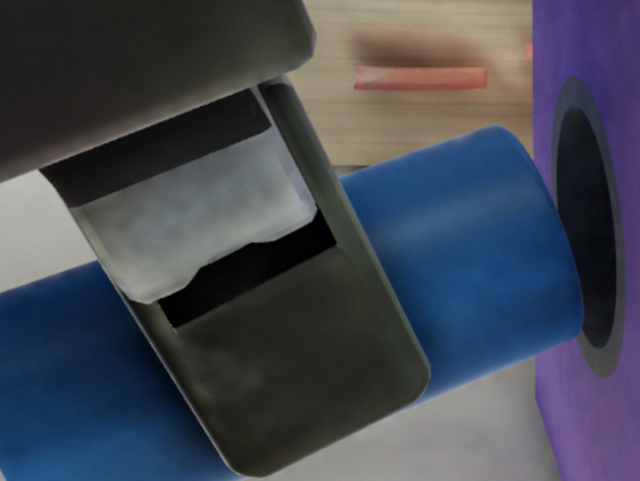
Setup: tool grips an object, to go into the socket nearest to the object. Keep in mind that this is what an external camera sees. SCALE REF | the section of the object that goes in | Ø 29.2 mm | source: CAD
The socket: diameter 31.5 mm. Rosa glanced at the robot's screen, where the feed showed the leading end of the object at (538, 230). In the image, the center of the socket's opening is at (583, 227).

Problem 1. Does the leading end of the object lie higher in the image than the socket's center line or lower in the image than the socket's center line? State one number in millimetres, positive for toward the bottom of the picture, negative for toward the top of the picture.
0
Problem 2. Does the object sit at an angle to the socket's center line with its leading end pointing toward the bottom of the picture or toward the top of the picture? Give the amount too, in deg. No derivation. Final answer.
Up, 14 deg
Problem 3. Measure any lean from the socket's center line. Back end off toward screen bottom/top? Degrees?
Toward screen bottom, 14°
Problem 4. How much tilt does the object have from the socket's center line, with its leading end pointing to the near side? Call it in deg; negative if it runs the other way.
-3
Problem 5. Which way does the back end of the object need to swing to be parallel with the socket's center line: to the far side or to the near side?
Far side
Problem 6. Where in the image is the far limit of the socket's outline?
(559, 230)
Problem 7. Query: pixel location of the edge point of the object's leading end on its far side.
(516, 233)
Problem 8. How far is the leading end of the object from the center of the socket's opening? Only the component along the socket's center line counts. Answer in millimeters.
6 mm
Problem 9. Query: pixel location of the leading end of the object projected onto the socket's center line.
(538, 232)
